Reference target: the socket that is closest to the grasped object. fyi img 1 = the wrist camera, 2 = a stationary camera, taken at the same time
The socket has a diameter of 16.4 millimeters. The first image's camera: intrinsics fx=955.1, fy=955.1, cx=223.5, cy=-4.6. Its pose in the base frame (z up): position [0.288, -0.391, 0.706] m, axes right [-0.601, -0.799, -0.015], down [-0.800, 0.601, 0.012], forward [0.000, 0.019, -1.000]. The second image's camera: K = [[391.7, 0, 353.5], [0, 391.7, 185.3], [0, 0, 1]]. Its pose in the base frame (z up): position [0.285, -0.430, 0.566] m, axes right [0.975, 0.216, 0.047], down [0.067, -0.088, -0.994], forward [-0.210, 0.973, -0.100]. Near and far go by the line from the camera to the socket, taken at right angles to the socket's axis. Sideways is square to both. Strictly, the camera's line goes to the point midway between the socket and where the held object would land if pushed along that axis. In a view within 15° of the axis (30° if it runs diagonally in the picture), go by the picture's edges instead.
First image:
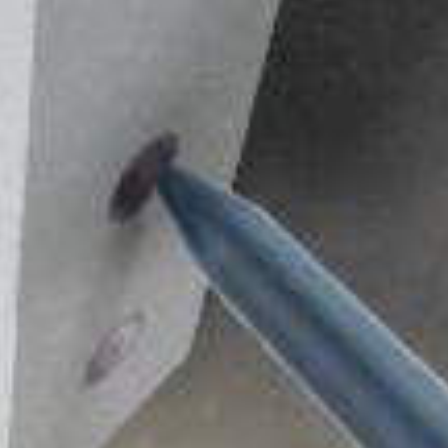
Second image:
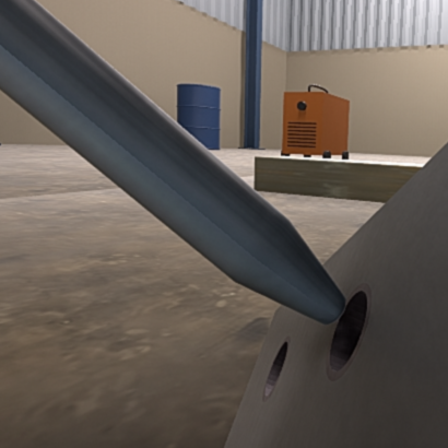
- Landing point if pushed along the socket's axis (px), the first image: [146, 160]
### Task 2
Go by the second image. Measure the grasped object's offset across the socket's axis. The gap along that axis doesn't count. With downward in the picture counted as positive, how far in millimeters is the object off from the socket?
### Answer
-2 mm
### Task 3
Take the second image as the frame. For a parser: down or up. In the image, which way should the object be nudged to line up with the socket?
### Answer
down
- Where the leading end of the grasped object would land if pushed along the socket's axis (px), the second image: [358, 322]
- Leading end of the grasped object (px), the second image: [338, 313]
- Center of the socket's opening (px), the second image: [347, 329]
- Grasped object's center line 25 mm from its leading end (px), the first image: [251, 262]
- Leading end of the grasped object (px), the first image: [164, 173]
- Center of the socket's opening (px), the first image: [143, 178]
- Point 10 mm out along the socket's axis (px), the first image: [184, 209]
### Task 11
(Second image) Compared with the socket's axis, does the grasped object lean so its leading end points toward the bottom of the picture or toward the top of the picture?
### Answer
Down
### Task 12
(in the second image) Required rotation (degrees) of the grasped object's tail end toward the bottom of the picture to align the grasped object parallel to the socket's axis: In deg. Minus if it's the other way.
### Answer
16
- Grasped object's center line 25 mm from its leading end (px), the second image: [238, 229]
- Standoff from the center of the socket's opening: 4 mm
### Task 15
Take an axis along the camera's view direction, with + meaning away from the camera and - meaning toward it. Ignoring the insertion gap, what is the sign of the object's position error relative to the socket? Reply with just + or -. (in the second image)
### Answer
-
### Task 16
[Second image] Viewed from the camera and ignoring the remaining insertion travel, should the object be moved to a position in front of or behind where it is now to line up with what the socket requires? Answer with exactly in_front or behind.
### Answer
behind
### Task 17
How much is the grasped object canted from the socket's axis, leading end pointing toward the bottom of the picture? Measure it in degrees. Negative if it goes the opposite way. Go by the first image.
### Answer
-7
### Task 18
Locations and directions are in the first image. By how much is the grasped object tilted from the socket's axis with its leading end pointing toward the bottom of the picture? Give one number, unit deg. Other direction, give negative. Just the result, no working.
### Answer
-7
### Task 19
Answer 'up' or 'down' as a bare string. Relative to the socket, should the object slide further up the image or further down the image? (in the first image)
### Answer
down
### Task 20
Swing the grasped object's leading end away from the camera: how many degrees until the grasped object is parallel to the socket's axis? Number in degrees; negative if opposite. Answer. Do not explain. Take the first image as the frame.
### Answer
-15
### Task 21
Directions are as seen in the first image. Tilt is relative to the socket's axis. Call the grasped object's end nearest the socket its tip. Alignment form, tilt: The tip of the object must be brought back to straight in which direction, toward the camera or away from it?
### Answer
The tip must be brought back 15° toward the camera.
